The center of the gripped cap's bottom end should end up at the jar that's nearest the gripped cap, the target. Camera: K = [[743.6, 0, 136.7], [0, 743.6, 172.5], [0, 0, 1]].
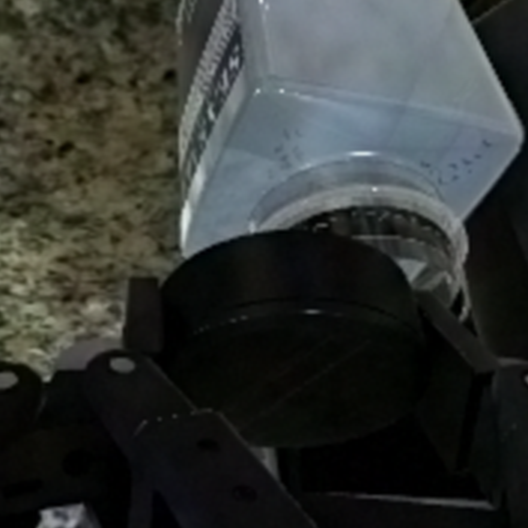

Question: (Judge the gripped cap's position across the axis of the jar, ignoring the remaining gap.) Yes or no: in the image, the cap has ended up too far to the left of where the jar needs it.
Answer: Yes
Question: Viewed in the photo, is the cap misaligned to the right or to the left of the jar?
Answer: Left
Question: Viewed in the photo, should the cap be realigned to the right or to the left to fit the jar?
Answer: Right
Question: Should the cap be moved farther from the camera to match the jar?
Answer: Yes
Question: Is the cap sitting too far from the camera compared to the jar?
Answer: No
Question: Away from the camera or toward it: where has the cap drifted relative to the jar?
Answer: Toward it
